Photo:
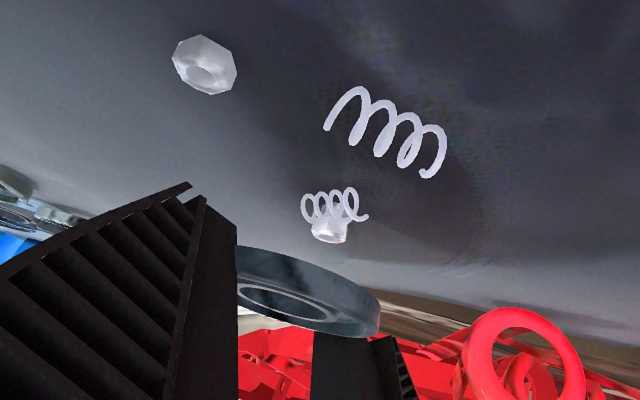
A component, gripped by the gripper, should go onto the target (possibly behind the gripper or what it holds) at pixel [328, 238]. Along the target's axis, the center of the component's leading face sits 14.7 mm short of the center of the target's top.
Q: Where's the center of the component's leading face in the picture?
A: (289, 285)
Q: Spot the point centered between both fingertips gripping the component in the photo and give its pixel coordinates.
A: (283, 261)
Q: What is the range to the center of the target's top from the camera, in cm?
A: 9.7 cm
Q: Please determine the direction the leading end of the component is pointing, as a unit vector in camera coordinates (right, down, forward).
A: [0.27, -0.85, 0.46]
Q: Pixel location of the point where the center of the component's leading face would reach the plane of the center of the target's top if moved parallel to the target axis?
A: (302, 231)
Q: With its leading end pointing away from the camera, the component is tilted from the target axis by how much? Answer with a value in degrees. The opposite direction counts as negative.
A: +5
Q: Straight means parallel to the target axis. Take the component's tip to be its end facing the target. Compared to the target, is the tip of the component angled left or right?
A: Right.
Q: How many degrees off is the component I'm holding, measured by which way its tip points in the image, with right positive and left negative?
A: 3°
